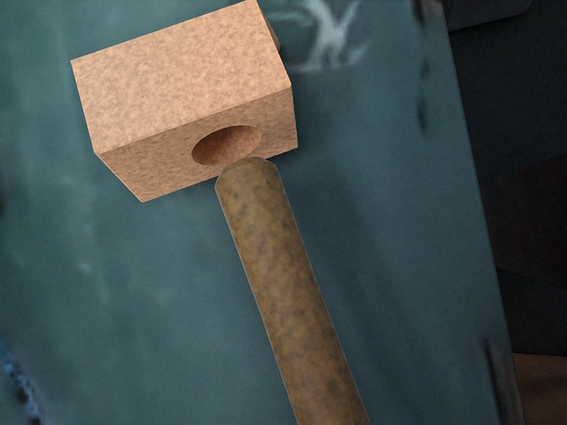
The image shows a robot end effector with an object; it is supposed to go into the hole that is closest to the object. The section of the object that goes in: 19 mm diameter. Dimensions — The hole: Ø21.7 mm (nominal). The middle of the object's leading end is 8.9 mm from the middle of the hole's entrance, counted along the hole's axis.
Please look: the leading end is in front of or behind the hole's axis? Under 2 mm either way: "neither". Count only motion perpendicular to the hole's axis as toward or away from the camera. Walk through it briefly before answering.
Leading end at (242, 169), hole at (226, 146)
Gap along the axis ≈ 8.9 mm
Pushed straight in, it lands at (233, 143)
Its miss has a component of 0.5 px toward the viewer
Scale that way ≈ 1.57 px/mm
Offset = 0.5 / 1.57 = 0.3 mm
So: neither
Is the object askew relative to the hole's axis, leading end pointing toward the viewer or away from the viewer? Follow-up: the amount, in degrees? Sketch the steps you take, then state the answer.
If it were straight, the object would be seen about 65° from end-on
It's seen about 66° from end-on
Its tail end leans 66 - 65 = 1° away from the viewer, so its leading end points toward the viewer
So: 1° toward
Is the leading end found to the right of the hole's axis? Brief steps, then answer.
Leading end at (242, 169), hole at (226, 146)
Gap along the axis ≈ 8.9 mm
Pushed straight in, it lands at (233, 143)
Its miss has a component of 7.0 px to the right
Scale that way ≈ 3.35 px/mm
Offset = 7.0 / 3.35 = 2.1 mm
So: yes
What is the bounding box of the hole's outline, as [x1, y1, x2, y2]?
[191, 125, 261, 165]
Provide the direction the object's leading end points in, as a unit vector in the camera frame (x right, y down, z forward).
[-0.34, -0.89, 0.31]
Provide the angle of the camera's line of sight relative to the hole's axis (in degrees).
62
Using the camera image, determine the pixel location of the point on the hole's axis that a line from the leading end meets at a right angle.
(235, 171)
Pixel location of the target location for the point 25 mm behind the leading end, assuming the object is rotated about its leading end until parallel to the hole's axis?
(270, 246)
